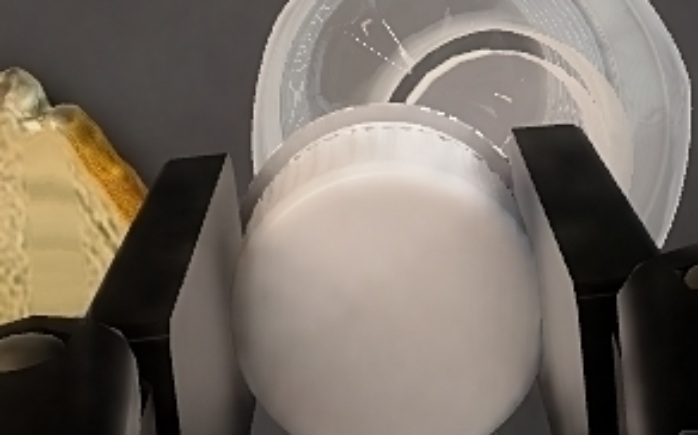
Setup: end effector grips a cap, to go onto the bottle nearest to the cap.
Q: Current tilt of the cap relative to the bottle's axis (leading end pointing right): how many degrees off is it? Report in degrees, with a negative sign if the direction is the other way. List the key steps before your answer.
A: Leading end at [386, 249]
10 mm back along its center line: [388, 291]
If it were straight, that would be at [388, 269]
The difference has a component of 0.8 px left
At about 12.13 px/mm, that's 0.8 / 12.13 = 0.1 mm
Its back end leans asin(0.1 / 10) = 1° that way, so its leading end points right
Answer: 1

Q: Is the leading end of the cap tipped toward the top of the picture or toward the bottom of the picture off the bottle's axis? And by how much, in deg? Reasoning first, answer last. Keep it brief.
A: Leading end at [386, 249]
10 mm back along its center line: [388, 291]
If it were straight, that would be at [388, 269]
The difference has a component of 22.4 px toward the bottom of the picture
At about 12.19 px/mm, that's 22.4 / 12.19 = 1.8 mm
Its back end leans asin(1.8 / 10) = 10° that way, so its leading end points toward the top of the picture
Answer: 10° up

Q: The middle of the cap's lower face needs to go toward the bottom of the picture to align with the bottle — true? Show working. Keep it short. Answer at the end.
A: Leading end at [386, 249], bottle at [503, 156]
Gap along the axis ≈ 19.6 mm
Pushed straight on, it lands at [383, 218]
Its miss has a component of 62.4 px toward the bottom of the picture
Scale that way ≈ 9.61 px/mm
Offset = 62.4 / 9.61 = 6.5 mm
Answer: No

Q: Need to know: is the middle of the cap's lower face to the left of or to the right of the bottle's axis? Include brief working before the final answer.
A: Leading end at [386, 249], bottle at [503, 156]
Gap along the axis ≈ 19.6 mm
Pushed straight on, it lands at [383, 218]
Its miss has a component of 120.1 px left
Scale that way ≈ 9.59 px/mm
Offset = 120.1 / 9.59 = 12.5 mm
Answer: Left
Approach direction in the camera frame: [0.02, 0.03, 1.00]
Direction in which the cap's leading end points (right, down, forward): [0.03, -0.16, 0.99]
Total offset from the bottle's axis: 14.1 mm
